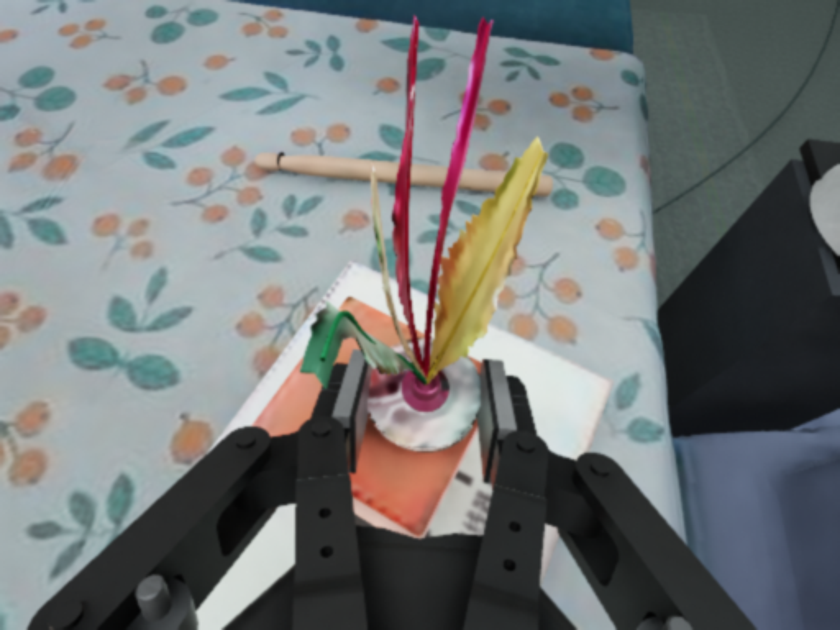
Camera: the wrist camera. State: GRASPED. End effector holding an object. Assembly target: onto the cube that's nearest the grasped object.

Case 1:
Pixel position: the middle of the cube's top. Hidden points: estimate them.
(379, 400)
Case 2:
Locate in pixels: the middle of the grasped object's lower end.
(426, 398)
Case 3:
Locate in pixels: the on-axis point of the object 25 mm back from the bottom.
(428, 375)
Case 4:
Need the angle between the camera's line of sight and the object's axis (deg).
18
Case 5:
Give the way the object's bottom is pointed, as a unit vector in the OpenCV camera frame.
[-0.02, 0.46, 0.89]
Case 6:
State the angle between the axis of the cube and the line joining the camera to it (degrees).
20
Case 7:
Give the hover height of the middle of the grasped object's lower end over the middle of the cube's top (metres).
0.006
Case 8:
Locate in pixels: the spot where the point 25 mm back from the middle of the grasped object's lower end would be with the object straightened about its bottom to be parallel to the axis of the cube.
(428, 372)
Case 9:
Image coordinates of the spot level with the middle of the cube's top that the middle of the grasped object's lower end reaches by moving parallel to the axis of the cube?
(425, 404)
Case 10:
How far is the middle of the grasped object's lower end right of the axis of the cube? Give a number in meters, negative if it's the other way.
0.017
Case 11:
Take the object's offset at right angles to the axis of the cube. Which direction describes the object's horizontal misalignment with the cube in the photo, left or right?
Right
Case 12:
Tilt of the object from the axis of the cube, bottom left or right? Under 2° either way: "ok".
ok
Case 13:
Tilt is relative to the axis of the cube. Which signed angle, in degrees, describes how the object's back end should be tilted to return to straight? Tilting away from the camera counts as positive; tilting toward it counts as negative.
+2°
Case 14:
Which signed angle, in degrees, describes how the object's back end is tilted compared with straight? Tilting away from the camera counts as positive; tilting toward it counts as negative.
-2°
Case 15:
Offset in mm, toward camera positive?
2 mm
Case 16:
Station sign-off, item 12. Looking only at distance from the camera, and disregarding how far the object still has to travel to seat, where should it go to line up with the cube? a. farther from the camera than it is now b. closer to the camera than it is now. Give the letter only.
a
